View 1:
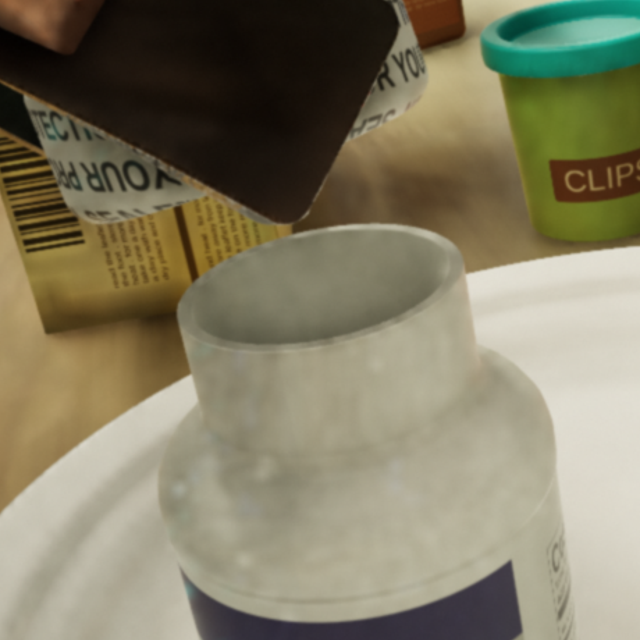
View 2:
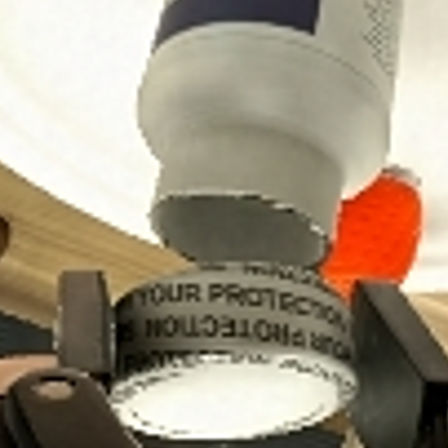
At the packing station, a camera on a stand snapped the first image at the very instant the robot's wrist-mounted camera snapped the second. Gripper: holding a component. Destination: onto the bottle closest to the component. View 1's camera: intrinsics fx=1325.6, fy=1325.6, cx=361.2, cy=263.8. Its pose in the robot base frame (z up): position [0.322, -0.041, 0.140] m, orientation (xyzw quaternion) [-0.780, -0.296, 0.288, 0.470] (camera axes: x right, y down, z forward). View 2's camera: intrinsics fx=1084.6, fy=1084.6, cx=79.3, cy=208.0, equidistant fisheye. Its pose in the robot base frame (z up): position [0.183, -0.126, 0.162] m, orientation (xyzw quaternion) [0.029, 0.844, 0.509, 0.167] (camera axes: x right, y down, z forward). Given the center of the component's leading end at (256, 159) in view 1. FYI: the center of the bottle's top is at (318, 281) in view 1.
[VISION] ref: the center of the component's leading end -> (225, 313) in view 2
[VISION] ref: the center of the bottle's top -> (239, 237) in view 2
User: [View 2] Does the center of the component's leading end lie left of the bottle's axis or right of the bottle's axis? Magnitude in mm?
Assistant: Right, 0.4 mm
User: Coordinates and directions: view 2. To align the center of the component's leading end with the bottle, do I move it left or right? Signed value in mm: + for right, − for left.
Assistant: -0.4
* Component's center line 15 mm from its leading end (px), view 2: (231, 401)
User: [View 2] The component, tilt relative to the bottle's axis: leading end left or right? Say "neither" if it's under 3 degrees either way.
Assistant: Left
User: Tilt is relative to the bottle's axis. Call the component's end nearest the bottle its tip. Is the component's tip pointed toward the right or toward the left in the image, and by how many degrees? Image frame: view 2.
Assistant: Toward the left, 15°
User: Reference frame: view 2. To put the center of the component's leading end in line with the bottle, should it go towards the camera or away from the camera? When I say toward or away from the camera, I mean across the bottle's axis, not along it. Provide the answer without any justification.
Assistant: Away
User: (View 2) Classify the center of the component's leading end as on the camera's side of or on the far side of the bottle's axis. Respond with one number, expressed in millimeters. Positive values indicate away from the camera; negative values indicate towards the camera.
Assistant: -4.0
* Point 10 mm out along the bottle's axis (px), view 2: (227, 291)
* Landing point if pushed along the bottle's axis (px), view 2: (244, 228)
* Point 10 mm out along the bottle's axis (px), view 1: (301, 197)
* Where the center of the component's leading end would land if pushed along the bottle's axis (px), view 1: (285, 292)
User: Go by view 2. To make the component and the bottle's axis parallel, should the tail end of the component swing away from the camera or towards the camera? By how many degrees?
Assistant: Away, 3 degrees
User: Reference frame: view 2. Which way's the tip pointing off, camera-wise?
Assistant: Away from the camera.
